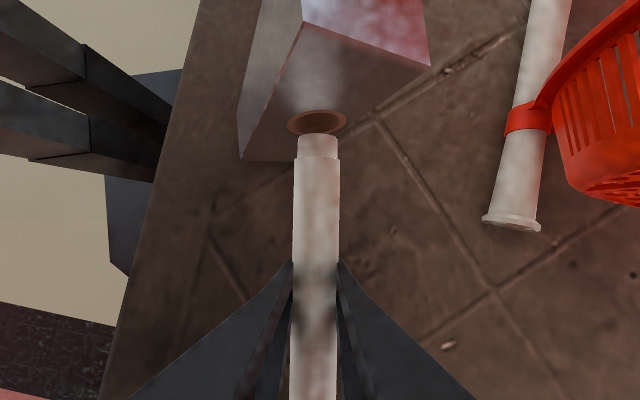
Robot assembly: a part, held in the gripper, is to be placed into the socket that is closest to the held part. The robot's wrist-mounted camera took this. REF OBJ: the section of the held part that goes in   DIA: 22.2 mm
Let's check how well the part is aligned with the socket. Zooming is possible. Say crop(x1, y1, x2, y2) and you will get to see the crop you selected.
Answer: crop(180, 110, 430, 360)
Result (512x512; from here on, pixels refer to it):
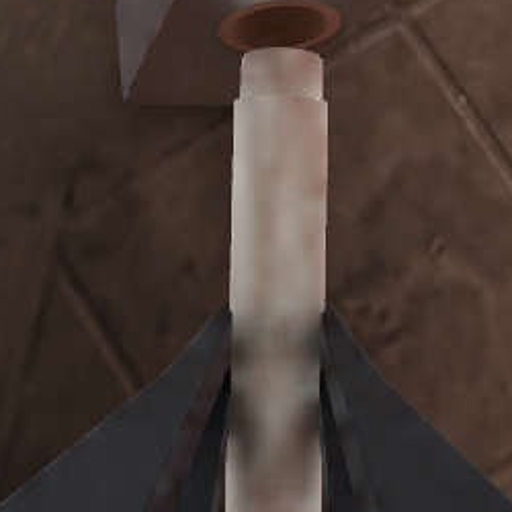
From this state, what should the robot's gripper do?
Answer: Tilt the part's tail end 7.2 degrees to the right and 6.5 degrees toward the viewer, pivoting on its leading end. Shift the part 2.9 mm away from the viewer. Then push it straight in.
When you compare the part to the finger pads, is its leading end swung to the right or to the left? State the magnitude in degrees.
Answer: 0.0 degrees
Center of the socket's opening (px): [279, 29]
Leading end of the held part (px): [282, 57]
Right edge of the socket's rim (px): [328, 24]
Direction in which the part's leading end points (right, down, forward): [0.02, -1.00, -0.05]
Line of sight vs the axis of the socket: 66.7 degrees
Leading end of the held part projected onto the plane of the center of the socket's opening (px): [278, 24]
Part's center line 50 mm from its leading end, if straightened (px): [304, 271]
